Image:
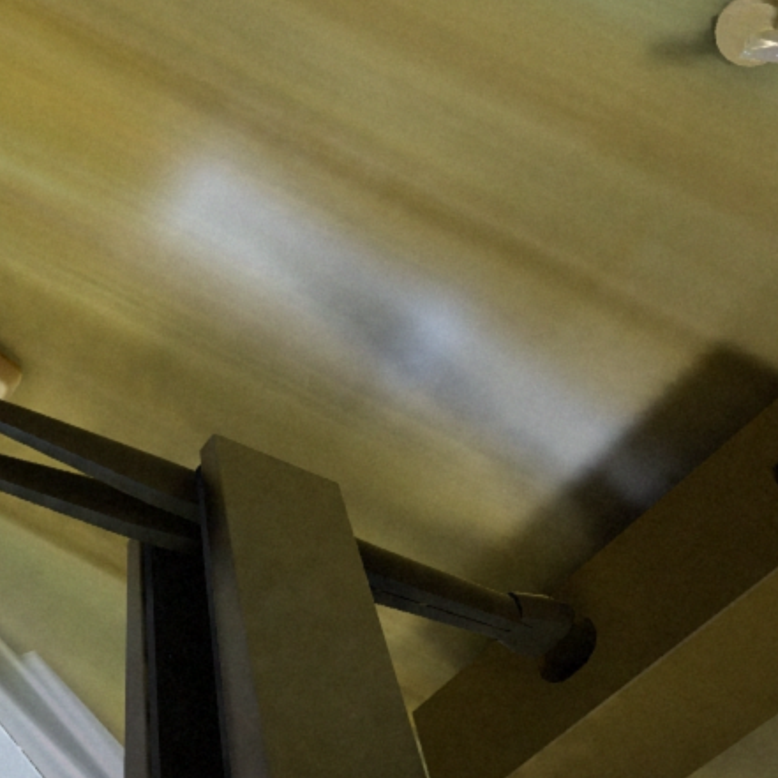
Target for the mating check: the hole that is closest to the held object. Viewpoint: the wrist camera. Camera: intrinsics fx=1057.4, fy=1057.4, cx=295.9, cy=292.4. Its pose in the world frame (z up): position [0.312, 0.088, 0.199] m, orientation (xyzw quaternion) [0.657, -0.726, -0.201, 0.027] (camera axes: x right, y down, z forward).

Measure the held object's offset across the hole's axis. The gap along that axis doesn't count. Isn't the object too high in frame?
Yes

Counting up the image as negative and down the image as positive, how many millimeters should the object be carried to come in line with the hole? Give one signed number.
+2.2 mm

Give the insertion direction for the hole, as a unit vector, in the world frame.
[-0.62, -0.63, -0.47]

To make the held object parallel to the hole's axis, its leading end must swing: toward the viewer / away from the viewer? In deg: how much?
Away, 1°

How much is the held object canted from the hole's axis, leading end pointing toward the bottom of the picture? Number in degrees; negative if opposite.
0

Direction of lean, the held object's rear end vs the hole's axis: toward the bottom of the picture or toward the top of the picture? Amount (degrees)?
0°

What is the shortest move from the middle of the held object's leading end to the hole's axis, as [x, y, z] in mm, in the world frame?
[-1.1, -1.1, 2.9]

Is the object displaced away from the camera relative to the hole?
Yes

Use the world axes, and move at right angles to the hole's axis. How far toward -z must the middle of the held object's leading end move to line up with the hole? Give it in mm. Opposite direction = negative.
-2.9

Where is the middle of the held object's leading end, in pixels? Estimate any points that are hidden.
[554, 633]

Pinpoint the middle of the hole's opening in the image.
[566, 650]

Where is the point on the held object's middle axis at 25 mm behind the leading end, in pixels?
[455, 598]

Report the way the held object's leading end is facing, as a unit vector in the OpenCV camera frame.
[0.81, 0.39, 0.45]

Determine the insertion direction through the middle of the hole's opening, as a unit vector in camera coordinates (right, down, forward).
[0.80, 0.39, 0.46]

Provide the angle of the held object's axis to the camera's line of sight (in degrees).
44°

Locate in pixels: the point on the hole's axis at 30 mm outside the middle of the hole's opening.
[447, 608]

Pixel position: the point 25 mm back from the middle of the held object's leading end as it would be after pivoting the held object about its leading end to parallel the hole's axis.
[456, 598]

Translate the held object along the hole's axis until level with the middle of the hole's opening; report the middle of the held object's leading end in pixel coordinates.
[559, 634]

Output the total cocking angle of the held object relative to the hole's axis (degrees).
1°
